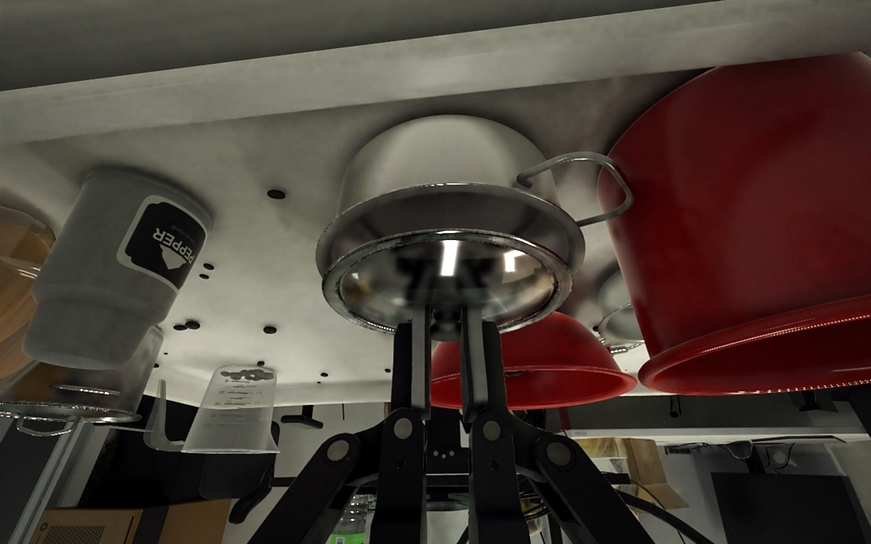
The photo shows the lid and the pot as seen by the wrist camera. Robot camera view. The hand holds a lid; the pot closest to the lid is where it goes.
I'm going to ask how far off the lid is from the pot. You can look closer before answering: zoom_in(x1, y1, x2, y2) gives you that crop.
zoom_in(220, 0, 700, 480)
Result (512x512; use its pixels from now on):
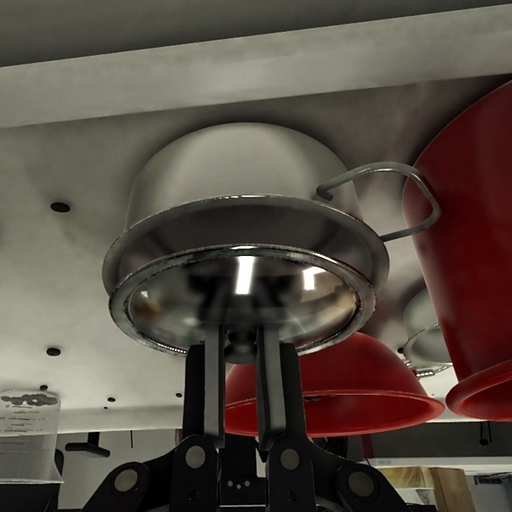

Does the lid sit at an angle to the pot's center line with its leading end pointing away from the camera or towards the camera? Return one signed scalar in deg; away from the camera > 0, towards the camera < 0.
-1

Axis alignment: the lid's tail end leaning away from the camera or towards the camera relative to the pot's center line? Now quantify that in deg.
1 deg away

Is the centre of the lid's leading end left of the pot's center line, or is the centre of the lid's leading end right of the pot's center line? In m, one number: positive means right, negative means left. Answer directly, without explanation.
-0.002

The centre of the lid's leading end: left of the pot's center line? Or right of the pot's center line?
left

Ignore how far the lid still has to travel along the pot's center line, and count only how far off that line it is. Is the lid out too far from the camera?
Yes

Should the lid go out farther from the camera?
No

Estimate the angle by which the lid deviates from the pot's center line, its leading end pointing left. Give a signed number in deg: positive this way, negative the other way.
0

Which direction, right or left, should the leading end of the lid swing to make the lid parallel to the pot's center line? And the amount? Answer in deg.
0 deg
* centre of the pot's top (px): (244, 293)
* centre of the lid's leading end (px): (241, 315)
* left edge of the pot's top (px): (108, 297)
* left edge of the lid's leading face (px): (129, 318)
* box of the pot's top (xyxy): [101, 194, 389, 343]
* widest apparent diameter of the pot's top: 288 px
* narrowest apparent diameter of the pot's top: 149 px
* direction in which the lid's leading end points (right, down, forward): [-0.01, -0.87, 0.49]
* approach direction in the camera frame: [-0.01, -0.87, 0.50]
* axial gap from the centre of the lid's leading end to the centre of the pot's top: 0.004 m
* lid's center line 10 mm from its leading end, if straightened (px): (241, 340)
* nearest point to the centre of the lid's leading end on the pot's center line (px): (244, 304)
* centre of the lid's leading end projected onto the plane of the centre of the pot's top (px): (240, 305)
